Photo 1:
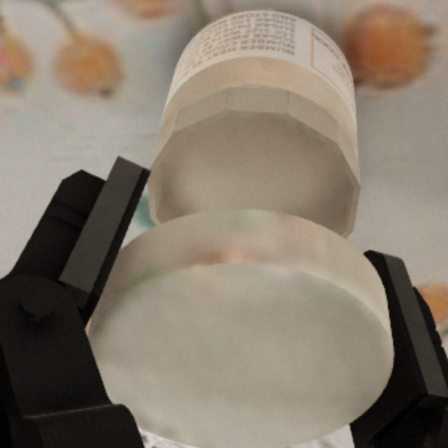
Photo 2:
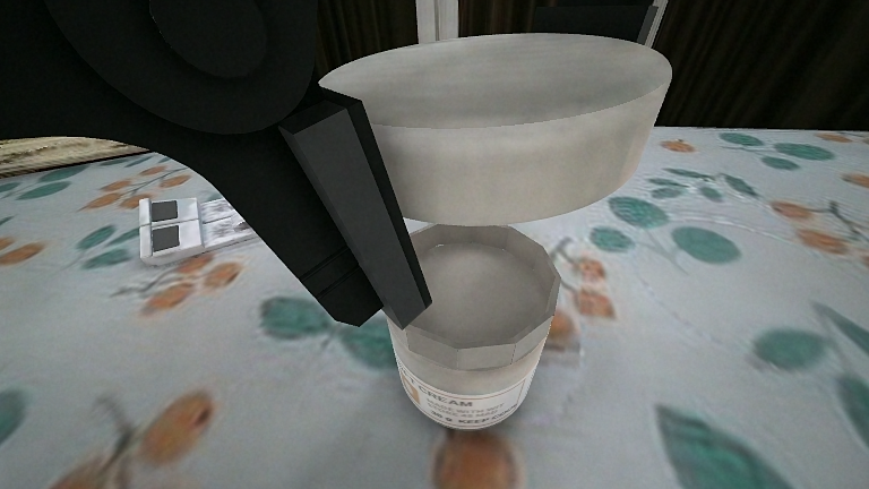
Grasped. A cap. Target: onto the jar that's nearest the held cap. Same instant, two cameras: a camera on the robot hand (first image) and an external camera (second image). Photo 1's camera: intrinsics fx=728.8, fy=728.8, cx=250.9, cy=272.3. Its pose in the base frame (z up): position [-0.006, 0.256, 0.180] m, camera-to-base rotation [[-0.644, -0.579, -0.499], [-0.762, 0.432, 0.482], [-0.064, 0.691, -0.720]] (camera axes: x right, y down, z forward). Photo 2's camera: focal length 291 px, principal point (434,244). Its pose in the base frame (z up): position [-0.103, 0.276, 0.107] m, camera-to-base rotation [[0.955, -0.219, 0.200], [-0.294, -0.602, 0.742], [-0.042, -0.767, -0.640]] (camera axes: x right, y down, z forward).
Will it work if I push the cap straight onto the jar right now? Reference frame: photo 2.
No. Tilt the cap's back end 2.3° right and 3.0° away from the camera, pivoting on its leading end. Then slide it straight on.
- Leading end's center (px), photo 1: (241,318)
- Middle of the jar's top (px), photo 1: (252,203)
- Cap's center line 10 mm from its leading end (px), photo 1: (240,360)
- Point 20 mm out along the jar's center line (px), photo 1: (246,263)
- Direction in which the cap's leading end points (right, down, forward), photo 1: [0.00, -0.71, 0.70]
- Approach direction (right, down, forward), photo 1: [0.06, -0.69, 0.72]
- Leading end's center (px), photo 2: (476,137)
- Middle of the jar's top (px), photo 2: (467,268)
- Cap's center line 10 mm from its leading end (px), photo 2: (476,81)
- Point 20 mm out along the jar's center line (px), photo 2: (470,207)
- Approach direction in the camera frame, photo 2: [0.04, 0.77, 0.64]
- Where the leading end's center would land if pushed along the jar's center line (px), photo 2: (469,269)
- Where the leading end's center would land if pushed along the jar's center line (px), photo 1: (252,200)
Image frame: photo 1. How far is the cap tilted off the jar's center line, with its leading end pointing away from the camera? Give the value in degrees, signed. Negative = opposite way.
-1.1
